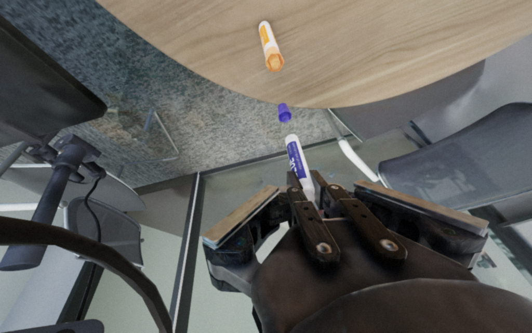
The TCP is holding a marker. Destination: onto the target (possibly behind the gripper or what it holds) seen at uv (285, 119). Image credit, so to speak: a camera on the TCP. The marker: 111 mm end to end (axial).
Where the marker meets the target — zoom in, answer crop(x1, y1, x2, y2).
crop(260, 100, 360, 200)
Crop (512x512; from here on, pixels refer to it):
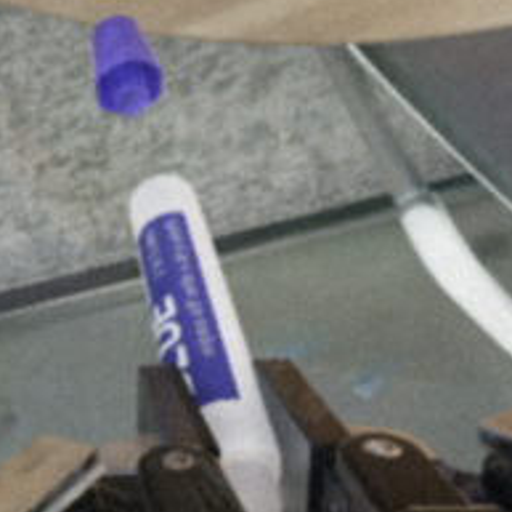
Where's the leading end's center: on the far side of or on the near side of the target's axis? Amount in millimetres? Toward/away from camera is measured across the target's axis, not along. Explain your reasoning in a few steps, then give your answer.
Leading end at (162, 204), target at (132, 101)
Gap along the axis ≈ 33.9 mm
Pushed straight on, it lands at (138, 117)
Its miss has a component of 16.9 px to the far side
Scale that way ≈ 2.83 px/mm
Offset = 16.9 / 2.83 = 6.0 mm
Answer: Far side, 6.0 mm
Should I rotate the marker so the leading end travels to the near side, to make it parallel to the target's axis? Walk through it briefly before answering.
If it were straight, the marker would be seen about 47° from end-on
It's seen about 33° from end-on
Its tail end leans 47 - 33 = 14° to the near side, so its leading end points to the far side
Answer: Yes
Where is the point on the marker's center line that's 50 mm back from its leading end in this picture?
(196, 329)
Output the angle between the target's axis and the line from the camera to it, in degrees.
40°
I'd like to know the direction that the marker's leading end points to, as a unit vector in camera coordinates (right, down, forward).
[-0.03, -0.65, 0.76]
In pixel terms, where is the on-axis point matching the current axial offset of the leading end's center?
(156, 188)
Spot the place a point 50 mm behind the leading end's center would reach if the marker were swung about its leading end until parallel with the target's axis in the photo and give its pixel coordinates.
(206, 365)
